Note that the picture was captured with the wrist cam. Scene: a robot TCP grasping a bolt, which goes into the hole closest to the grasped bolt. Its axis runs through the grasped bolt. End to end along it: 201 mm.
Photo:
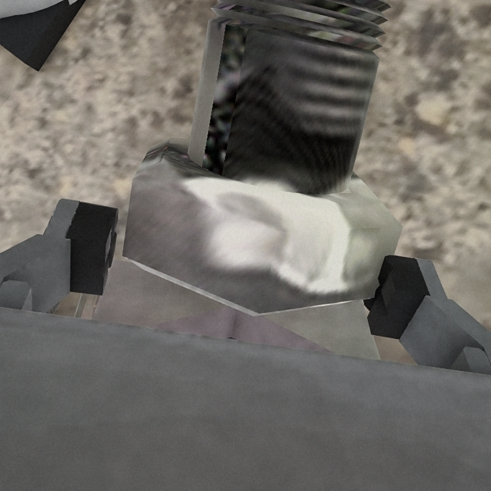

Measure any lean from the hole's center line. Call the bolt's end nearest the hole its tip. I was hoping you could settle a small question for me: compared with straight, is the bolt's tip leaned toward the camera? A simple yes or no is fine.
Yes
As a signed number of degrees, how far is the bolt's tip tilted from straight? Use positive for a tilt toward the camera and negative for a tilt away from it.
+11°
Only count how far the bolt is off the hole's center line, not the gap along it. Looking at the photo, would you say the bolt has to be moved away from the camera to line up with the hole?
No
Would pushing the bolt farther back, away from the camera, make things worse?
Yes
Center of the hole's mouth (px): (237, 386)
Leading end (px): (247, 262)
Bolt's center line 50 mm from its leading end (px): (281, 103)
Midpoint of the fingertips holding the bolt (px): (248, 245)
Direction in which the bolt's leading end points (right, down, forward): [-0.19, 0.91, 0.36]
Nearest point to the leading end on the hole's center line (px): (258, 296)
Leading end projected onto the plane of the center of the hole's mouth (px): (229, 349)
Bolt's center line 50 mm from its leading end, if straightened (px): (279, 110)
